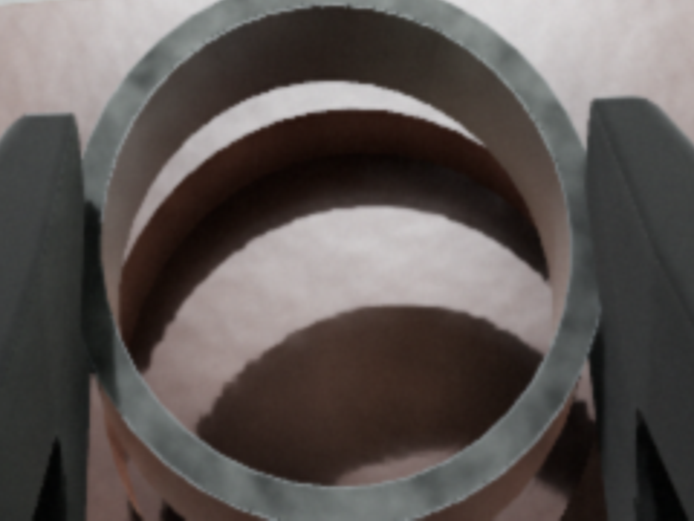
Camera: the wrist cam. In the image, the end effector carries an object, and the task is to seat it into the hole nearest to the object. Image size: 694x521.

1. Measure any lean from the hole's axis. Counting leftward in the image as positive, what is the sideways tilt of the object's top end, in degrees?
-5°

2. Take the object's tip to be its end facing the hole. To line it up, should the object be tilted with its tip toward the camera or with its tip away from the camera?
Tilt it 5° with its tip toward the camera.

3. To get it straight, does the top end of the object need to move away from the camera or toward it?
Away

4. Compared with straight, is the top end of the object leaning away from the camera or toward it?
Toward
